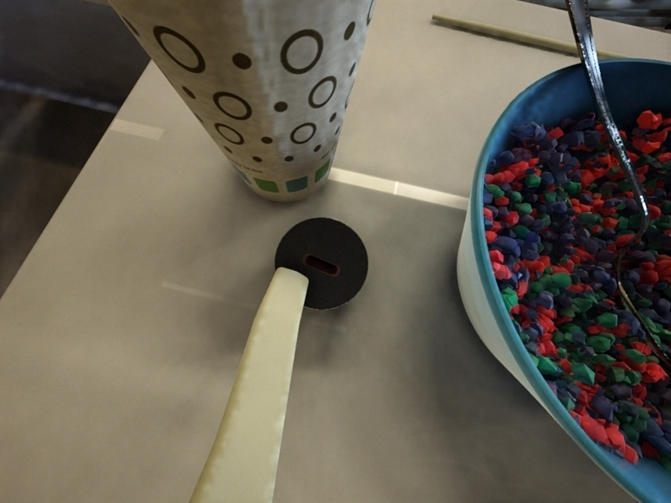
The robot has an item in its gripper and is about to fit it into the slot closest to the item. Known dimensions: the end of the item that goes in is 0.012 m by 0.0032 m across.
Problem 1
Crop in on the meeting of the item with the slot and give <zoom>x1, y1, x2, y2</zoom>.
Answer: <zoom>220, 230, 350, 360</zoom>
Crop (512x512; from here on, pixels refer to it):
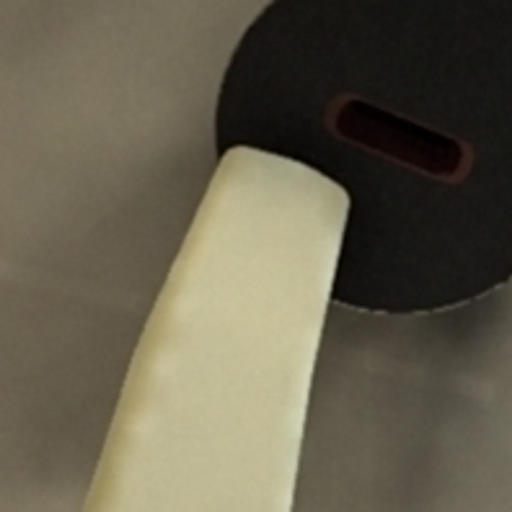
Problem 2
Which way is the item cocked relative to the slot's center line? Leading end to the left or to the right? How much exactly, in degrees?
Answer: 0°
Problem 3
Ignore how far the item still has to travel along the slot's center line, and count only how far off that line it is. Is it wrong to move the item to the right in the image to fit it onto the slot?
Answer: No
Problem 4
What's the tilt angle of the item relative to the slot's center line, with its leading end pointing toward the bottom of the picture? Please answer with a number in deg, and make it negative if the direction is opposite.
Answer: -10
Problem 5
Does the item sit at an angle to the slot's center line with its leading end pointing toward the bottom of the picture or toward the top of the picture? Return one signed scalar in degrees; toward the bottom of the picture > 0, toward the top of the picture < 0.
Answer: -10
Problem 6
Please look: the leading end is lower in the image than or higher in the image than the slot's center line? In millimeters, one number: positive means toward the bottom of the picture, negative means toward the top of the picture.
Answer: 2
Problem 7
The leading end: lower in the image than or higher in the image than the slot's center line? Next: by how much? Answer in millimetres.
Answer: 2 mm lower
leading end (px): [289, 171]
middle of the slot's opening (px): [399, 138]
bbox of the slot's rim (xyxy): [337, 99, 461, 176]
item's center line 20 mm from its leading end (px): [247, 276]
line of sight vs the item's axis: 24°
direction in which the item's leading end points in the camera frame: [0.00, -0.30, 0.95]
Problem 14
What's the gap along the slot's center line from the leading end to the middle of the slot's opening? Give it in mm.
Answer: Can't tell exactly from nearly end-on: roughly 2 to 13 mm. A look from the side would help.
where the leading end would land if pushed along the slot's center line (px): [298, 159]
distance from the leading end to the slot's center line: 10 mm
